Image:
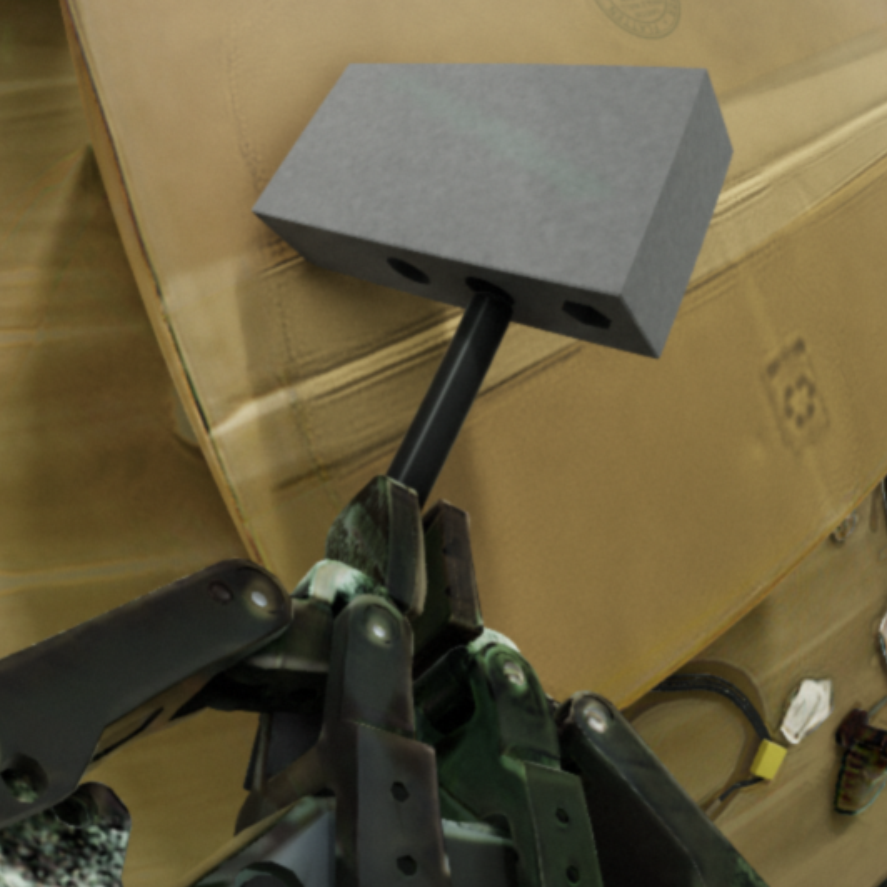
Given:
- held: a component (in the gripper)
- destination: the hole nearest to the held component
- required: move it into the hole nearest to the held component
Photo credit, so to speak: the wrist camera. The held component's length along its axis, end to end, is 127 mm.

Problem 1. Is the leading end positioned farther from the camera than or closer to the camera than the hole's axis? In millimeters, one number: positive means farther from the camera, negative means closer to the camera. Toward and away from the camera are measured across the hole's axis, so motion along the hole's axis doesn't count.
1.6

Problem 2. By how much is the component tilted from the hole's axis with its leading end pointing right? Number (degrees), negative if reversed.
-2

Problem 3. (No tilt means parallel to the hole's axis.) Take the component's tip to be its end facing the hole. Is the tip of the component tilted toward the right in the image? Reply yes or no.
no
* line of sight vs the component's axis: 69°

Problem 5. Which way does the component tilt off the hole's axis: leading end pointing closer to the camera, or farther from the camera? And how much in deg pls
farther, 4°

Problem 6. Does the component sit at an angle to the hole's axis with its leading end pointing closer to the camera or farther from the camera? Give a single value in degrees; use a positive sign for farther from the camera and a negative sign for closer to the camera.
4
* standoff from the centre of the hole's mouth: 0.7 mm
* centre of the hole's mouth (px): (489, 291)
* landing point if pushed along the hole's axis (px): (496, 297)
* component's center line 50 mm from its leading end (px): (403, 494)
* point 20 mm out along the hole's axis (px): (451, 366)
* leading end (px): (495, 299)
